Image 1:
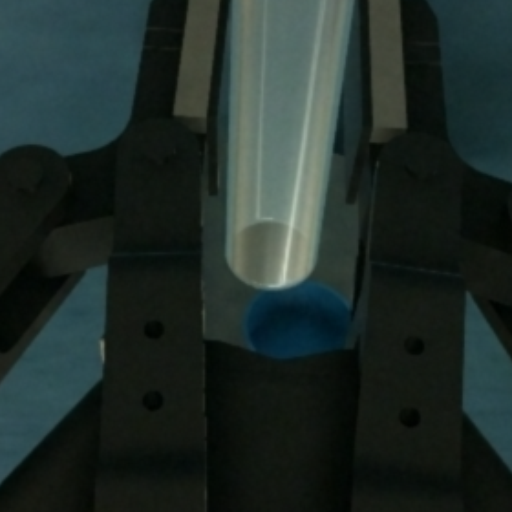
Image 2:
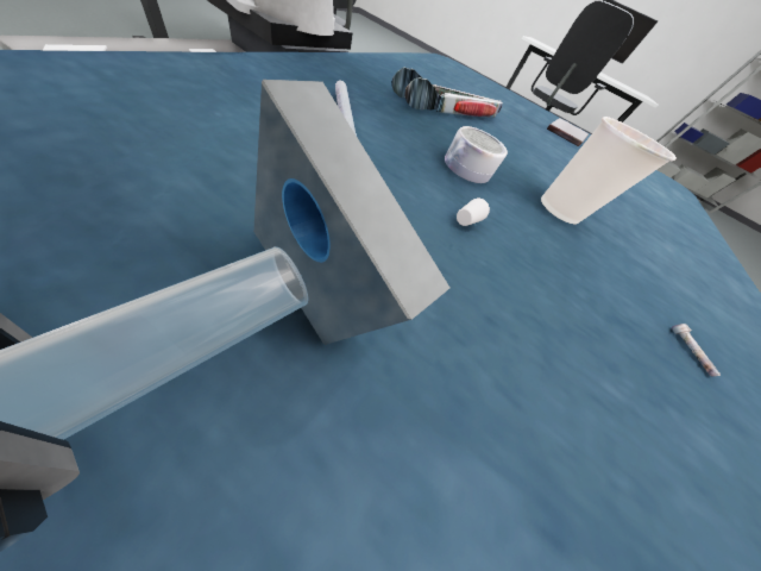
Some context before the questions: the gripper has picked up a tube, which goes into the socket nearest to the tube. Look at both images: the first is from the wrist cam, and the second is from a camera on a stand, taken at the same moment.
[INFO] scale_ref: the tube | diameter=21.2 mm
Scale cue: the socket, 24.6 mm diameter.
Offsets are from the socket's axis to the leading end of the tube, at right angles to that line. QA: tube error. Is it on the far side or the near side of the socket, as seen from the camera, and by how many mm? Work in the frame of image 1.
Far side, 12 mm
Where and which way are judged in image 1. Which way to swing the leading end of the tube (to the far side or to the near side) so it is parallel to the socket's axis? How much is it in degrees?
0°
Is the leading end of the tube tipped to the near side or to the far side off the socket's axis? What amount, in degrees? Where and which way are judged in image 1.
0°
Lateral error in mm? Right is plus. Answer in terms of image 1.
-9 mm
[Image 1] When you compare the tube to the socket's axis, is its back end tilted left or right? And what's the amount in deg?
0°
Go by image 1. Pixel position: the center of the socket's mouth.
(300, 326)
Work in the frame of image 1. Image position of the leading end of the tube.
(271, 254)
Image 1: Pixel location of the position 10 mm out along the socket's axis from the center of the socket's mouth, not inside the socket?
(304, 301)
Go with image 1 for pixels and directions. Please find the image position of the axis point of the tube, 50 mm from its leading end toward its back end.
(285, 90)
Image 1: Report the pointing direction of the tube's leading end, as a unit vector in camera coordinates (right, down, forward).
[-0.02, 0.66, 0.75]
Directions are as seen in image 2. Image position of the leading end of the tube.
(290, 276)
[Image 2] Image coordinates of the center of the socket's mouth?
(304, 223)
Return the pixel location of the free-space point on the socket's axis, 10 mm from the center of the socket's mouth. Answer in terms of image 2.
(275, 233)
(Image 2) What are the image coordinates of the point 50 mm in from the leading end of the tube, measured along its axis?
(76, 376)
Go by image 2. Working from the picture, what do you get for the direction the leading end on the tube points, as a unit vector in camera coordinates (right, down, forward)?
[0.71, -0.45, 0.55]
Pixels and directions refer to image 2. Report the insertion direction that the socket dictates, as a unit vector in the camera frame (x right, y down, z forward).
[0.71, -0.44, 0.55]
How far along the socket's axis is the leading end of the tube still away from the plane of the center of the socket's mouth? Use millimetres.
10 mm
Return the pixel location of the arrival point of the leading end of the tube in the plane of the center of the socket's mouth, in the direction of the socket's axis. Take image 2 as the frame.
(316, 264)
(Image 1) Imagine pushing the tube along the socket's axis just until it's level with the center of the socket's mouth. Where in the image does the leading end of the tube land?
(268, 279)
